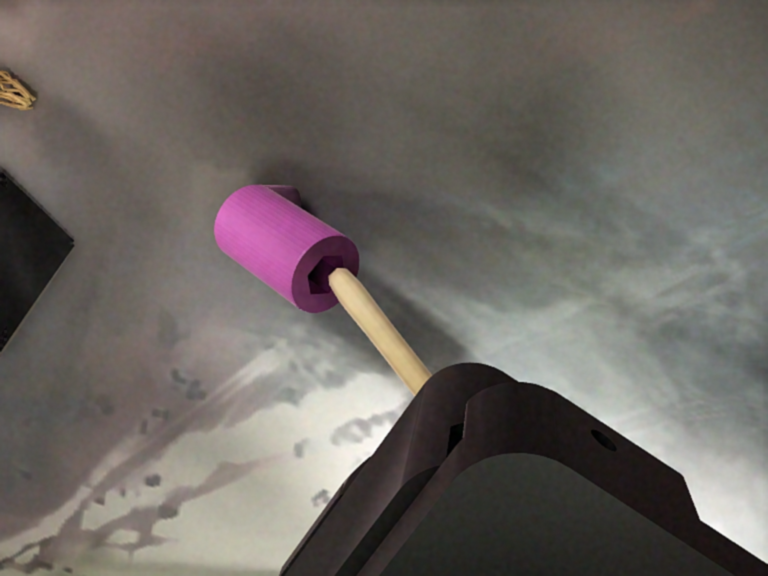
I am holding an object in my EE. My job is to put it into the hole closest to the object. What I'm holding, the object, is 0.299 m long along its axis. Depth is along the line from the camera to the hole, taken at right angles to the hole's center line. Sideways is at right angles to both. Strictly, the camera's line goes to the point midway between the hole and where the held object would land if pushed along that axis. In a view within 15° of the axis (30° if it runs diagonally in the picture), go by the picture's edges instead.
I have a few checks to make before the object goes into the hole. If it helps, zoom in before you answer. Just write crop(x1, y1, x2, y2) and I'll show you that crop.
crop(250, 200, 400, 350)
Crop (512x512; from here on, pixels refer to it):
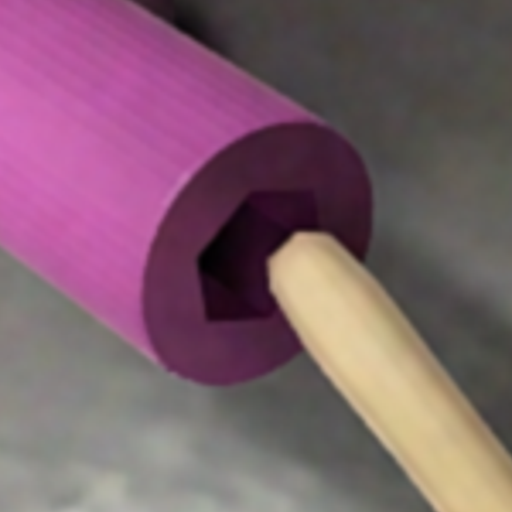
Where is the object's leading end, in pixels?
(292, 252)
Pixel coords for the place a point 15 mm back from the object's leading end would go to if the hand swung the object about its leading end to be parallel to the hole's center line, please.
(420, 338)
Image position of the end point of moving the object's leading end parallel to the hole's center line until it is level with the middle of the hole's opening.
(280, 243)
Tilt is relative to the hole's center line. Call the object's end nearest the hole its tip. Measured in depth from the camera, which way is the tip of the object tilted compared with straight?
Away from the camera
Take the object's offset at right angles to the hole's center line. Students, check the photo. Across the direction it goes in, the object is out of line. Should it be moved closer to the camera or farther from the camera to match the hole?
Closer
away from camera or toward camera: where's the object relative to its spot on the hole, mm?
away from camera, 1.0 mm
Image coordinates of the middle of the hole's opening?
(260, 255)
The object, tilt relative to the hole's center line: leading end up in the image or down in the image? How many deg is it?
13 deg up
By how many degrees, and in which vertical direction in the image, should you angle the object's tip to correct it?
13° down
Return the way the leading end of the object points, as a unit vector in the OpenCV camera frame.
[-0.48, -0.58, 0.65]
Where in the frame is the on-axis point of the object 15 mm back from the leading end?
(386, 372)
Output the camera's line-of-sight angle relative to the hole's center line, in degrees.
47
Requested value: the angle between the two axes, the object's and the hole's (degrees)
13
